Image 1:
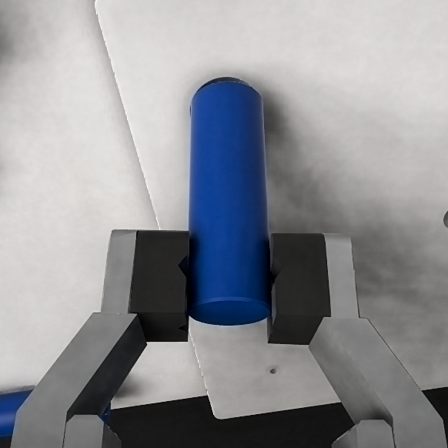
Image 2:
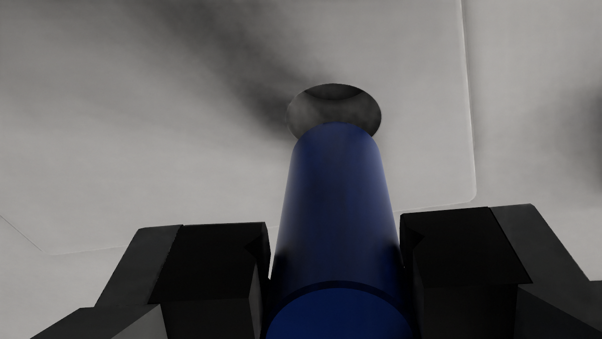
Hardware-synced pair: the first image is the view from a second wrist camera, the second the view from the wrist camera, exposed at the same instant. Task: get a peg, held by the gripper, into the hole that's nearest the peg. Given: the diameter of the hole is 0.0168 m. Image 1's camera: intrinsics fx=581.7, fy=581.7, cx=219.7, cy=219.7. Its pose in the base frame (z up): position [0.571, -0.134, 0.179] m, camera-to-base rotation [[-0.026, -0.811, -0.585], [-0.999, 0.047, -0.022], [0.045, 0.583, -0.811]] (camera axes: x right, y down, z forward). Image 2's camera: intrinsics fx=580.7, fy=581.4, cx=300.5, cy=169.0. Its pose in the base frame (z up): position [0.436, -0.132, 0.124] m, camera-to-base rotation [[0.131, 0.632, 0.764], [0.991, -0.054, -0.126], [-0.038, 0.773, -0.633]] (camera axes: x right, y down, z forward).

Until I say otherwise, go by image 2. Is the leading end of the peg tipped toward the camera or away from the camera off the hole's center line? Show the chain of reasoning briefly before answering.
If it were straight, the peg would be seen about 50° from end-on
It's seen about 23° from end-on
Its rear end leans 50 - 23 = 27° toward the camera, so its leading end points away from the camera
Answer: away

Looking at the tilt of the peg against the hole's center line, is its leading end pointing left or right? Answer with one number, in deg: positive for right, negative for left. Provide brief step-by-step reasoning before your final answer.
Leading end at (335, 163)
30 mm back along its center line: (337, 251)
If it were straight, that would be at (335, 321)
The difference has a component of 1.3 px right
At about 7.24 px/mm, that's 1.3 / 7.24 = 0.2 mm
Its rear end leans asin(0.2 / 30) = 0° that way
Answer: 0

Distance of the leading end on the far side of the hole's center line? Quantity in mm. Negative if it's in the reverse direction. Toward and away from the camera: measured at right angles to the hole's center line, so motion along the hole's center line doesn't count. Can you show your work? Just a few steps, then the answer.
Image 2: leading end at (335, 163), hole at (333, 119)
Image 1: leading end at (226, 103), hole at (225, 111)
Let g be the gap along the axis, d the offset away from image 2's camera, and s the offset to the right in image 2
s ≈ 0.5 mm
In image 2 it looks 7.8 mm out along the axis: 0.72 g + 0.7 d = 7.8
In image 1 it looks -1.6 mm out along the axis: 0.43 g - 0.89 d - 0.16 s = -1.6
Solving: g = 6.2 mm, d = 4.7 mm
Answer: 4.7

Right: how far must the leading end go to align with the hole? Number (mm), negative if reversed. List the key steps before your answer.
Leading end at (335, 163), hole at (333, 119)
Gap along the axis ≈ 6.3 mm
Pushed straight in, it lands at (335, 137)
Its miss has a component of 2.6 px right
Scale that way ≈ 5.5 px/mm
Offset = 2.6 / 5.5 = 0.5 mm
Answer: -0.5
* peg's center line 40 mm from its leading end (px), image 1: (229, 268)
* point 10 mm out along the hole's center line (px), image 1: (228, 130)
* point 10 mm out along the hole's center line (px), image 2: (333, 162)
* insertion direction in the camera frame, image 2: [0.04, -0.77, 0.63]
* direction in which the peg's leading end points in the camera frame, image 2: [0.05, -0.39, 0.92]
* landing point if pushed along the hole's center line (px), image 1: (225, 92)
